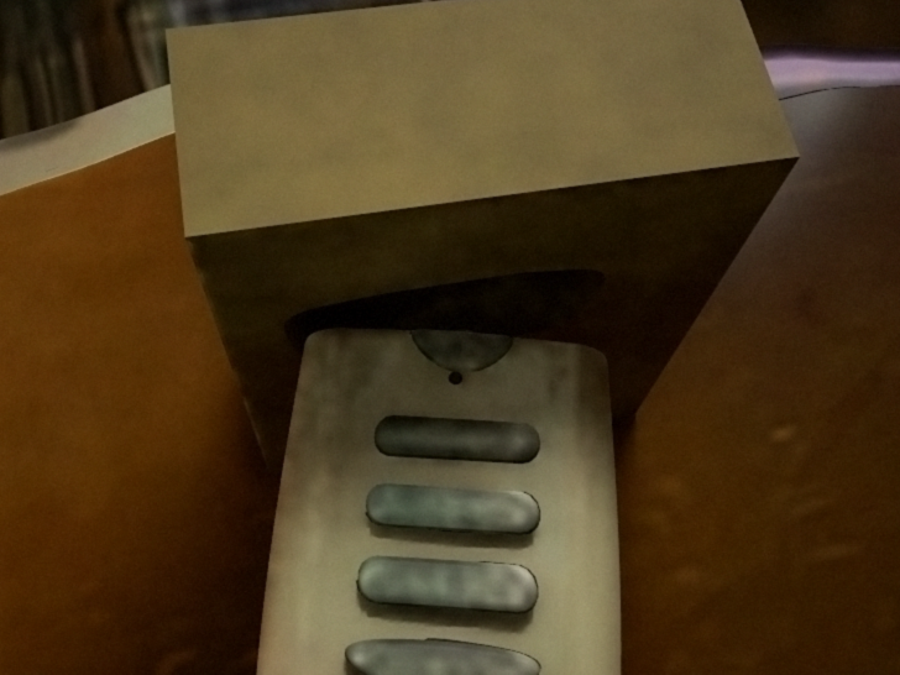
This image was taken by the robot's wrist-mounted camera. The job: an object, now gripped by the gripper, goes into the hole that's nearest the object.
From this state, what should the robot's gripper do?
Swing the object's rear end 13.2 degrees right and 2.4 degrees away from the camera, pivoting on its leading end. Then slide it straight in.
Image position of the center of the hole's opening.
x=446, y=318
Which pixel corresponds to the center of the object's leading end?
x=455, y=353
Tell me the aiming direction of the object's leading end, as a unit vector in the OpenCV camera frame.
[0.04, -0.90, 0.43]
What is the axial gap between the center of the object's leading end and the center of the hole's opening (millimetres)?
6 mm
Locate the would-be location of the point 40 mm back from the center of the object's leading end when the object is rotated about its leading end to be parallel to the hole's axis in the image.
x=505, y=598
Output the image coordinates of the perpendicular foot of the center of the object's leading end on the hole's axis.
x=453, y=353
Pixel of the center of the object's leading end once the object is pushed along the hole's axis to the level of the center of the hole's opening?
x=448, y=318
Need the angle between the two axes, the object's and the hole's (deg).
13.4 degrees
